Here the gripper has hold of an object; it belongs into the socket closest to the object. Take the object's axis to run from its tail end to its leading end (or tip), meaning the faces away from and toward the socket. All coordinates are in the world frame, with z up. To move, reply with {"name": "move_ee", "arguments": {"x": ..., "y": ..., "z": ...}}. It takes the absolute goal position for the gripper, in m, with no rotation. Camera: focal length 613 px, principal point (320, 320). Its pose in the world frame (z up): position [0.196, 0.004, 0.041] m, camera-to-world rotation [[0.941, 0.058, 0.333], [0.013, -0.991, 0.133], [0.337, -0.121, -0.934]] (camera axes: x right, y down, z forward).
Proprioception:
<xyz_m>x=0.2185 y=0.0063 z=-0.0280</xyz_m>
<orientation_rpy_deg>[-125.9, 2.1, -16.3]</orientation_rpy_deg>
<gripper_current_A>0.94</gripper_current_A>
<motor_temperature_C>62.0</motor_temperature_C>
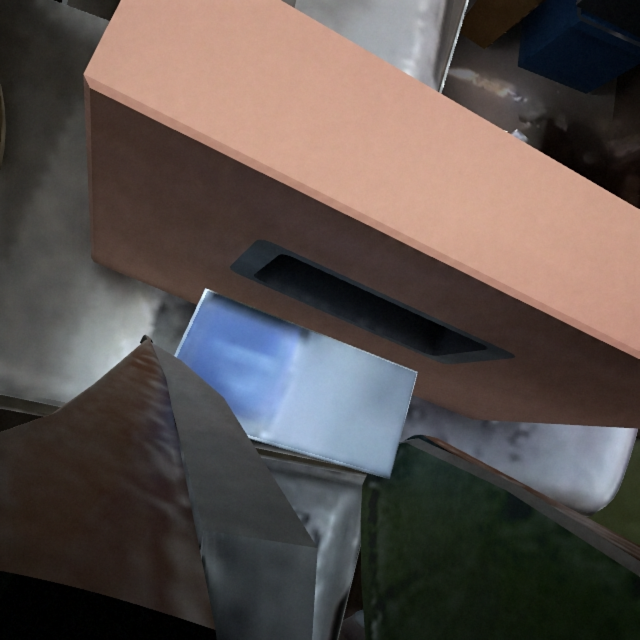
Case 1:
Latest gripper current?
0.94 A
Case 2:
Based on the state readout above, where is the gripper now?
x=0.2185 y=0.0063 z=-0.0280
